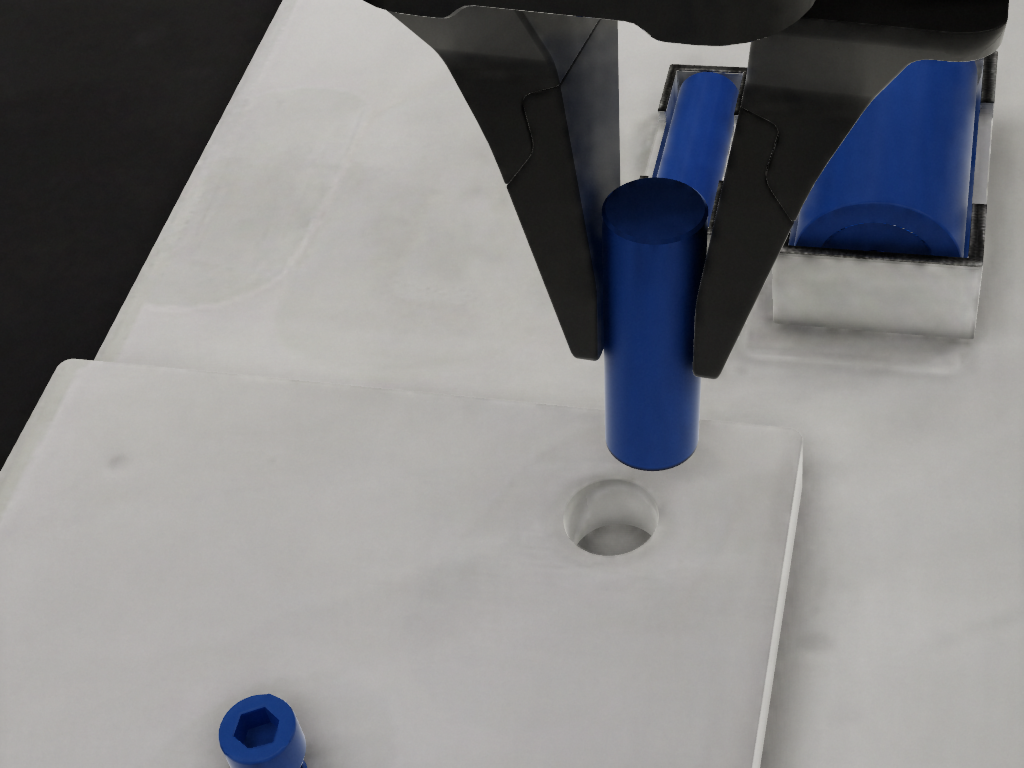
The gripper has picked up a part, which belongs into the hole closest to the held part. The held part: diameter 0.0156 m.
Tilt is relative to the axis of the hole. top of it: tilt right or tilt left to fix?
left
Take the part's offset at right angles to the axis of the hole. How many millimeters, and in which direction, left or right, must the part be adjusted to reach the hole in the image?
8 mm, left
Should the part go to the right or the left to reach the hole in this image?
The left
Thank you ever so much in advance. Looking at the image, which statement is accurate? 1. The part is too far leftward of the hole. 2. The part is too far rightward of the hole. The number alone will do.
2
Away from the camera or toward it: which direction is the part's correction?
Away from the camera.
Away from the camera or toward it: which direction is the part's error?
Toward the camera.
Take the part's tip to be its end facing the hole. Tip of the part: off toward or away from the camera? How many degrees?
Toward, 4°
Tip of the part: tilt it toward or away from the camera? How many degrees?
Away, 4°
